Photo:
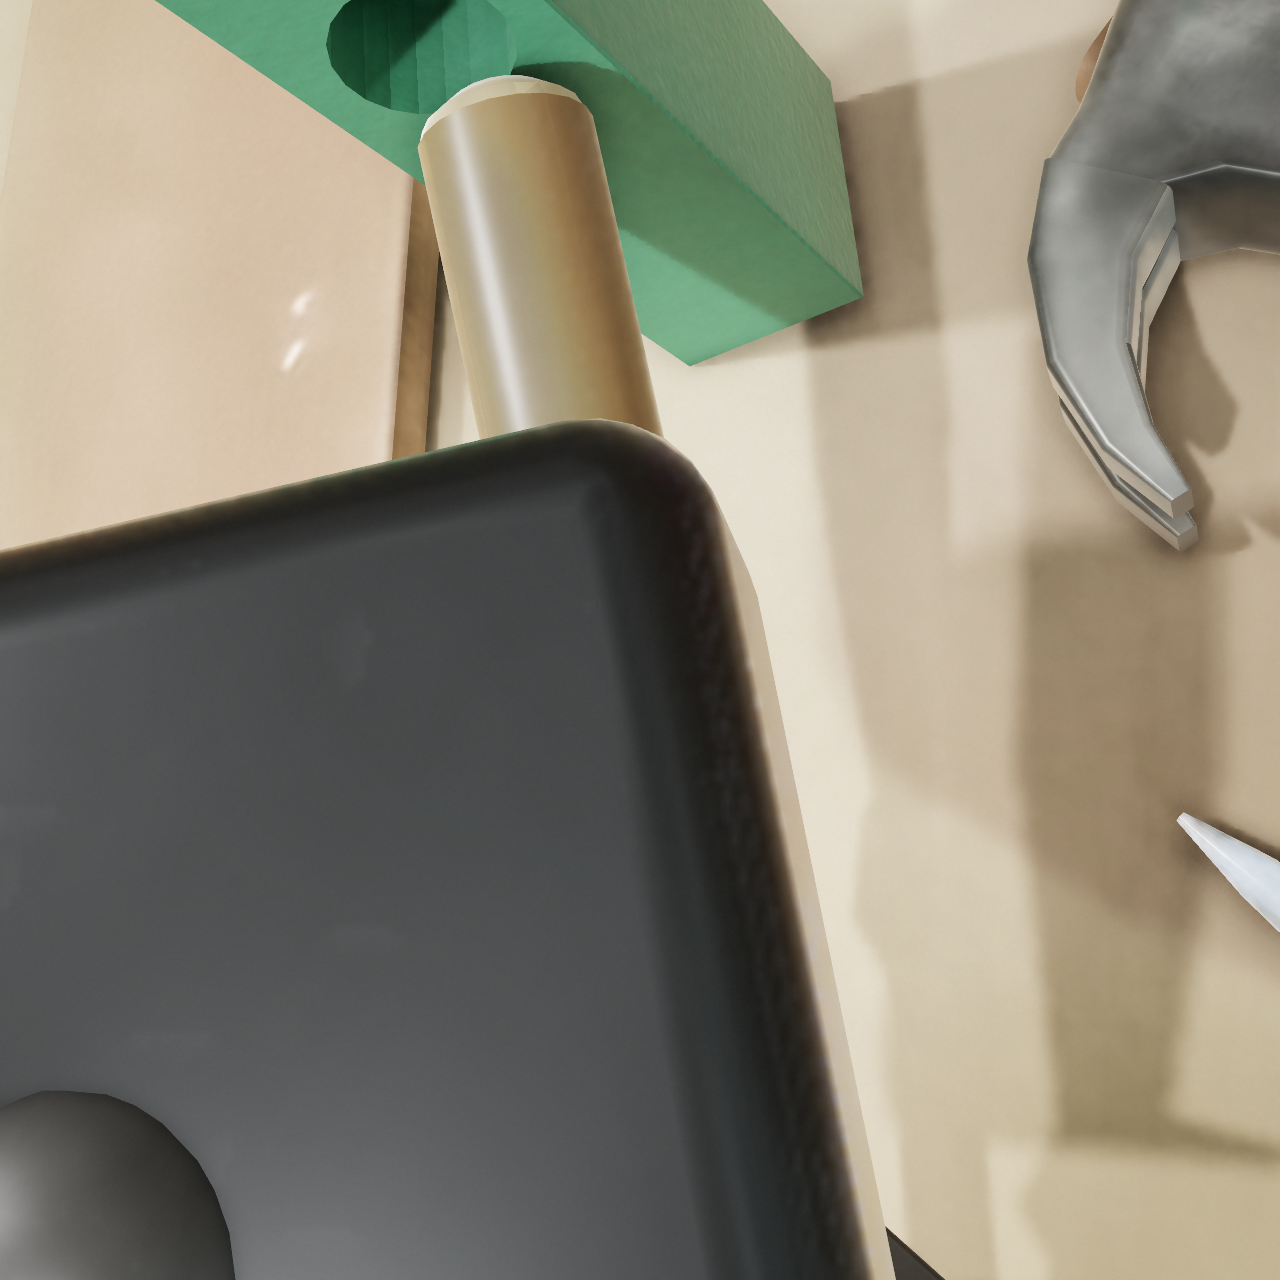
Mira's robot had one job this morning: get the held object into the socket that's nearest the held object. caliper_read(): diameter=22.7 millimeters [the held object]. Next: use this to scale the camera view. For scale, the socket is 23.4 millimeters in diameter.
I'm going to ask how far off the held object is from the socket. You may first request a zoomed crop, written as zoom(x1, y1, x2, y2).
zoom(300, 0, 800, 500)
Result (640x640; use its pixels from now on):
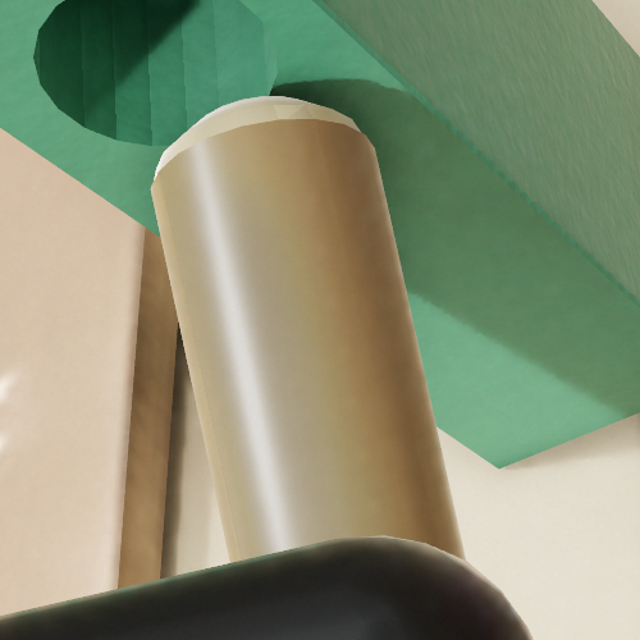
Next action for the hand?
Tilt the held object's rear end 9° left and 13° toward the camera, pivoting on its leading end. Move the held object 9.1 mm left and 5.0 mm toward the camera. Then slide it straight in.
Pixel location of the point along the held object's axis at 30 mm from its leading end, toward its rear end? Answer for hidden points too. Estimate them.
(314, 410)
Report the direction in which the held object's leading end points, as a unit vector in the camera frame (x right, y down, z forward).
[-0.21, -0.97, 0.06]
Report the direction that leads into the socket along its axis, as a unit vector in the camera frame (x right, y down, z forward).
[-0.09, -0.95, 0.30]
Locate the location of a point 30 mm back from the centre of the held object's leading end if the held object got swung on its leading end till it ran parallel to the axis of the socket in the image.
(270, 385)
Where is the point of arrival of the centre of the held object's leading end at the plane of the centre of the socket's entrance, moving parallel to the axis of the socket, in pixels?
(250, 99)
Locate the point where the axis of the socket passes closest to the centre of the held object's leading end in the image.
(158, 90)
